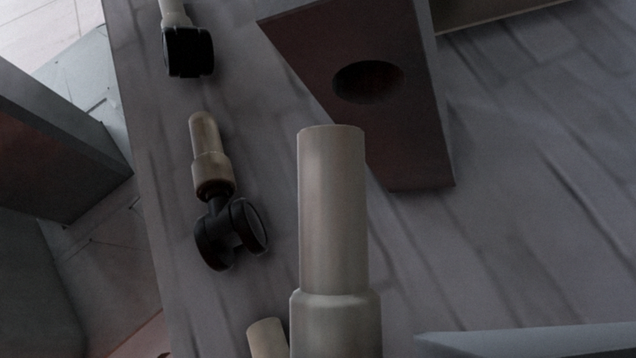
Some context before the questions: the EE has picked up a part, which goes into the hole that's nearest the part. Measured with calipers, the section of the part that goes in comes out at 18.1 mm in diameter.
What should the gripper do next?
Tilt the part's back end 15.0° towards the camera, pivoting on its leading end. Shift the part 10 mm right and 8 mm away from the camera. Then push it straight in.
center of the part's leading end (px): [330, 132]
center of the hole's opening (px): [368, 84]
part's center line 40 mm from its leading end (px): [335, 307]
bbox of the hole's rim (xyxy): [331, 60, 406, 104]
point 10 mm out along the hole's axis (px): [369, 116]
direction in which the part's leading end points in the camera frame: [-0.02, -0.99, 0.10]
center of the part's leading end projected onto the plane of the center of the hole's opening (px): [331, 67]
